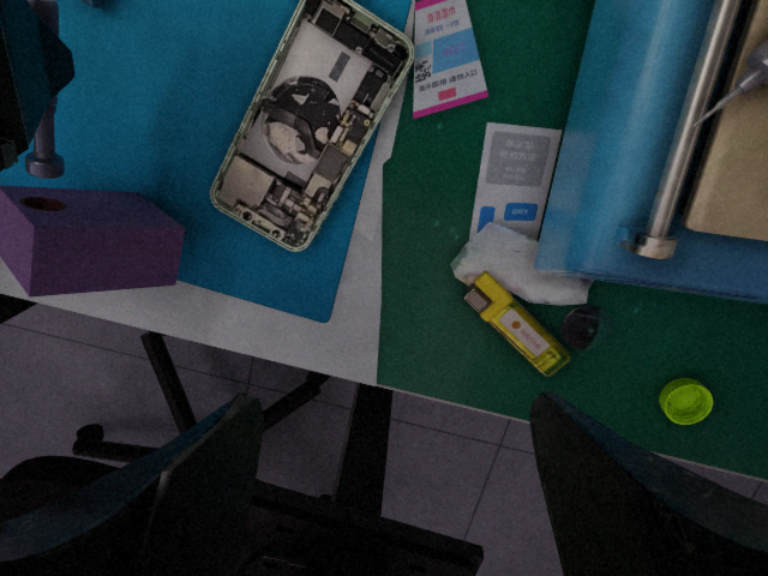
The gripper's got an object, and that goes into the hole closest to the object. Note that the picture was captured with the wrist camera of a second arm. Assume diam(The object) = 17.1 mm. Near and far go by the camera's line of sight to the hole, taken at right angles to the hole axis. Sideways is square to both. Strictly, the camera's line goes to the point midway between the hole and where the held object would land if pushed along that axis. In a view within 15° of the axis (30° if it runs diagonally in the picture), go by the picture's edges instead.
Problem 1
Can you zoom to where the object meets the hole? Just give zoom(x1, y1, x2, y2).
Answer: zoom(0, 80, 140, 220)
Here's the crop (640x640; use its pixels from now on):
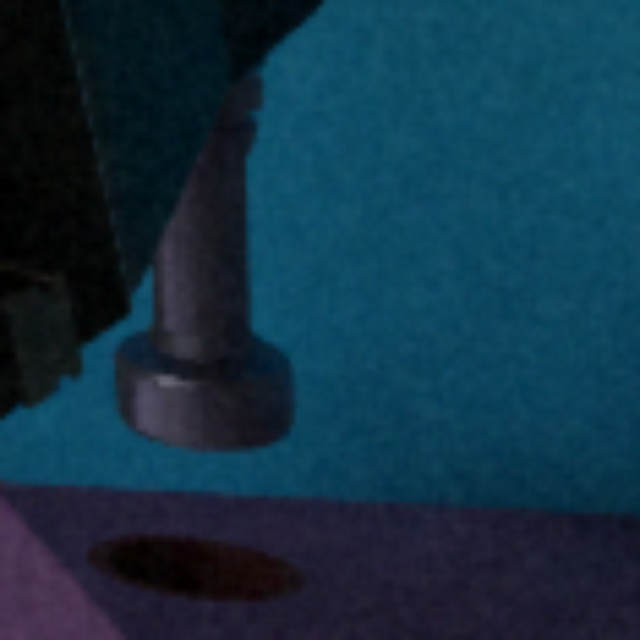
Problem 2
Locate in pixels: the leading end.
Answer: (207, 423)
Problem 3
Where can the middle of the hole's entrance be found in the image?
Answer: (198, 568)
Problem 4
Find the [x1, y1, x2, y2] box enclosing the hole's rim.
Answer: [107, 541, 285, 595]
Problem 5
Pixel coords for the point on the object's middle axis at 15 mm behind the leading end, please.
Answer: (201, 295)
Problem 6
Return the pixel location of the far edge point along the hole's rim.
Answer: (200, 543)
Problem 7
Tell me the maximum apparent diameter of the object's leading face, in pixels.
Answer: 177
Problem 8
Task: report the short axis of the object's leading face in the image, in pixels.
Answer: 60
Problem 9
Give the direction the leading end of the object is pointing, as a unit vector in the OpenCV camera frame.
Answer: [-0.26, 0.83, 0.49]
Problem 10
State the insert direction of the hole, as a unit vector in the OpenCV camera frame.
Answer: [-0.28, 0.89, 0.35]
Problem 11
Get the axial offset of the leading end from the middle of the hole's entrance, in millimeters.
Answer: 17.4
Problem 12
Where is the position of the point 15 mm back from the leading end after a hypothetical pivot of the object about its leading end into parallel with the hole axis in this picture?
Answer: (216, 292)
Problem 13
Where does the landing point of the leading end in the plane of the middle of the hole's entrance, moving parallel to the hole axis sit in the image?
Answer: (197, 568)
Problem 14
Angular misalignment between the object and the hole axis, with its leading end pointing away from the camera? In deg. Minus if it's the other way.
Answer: 7.0
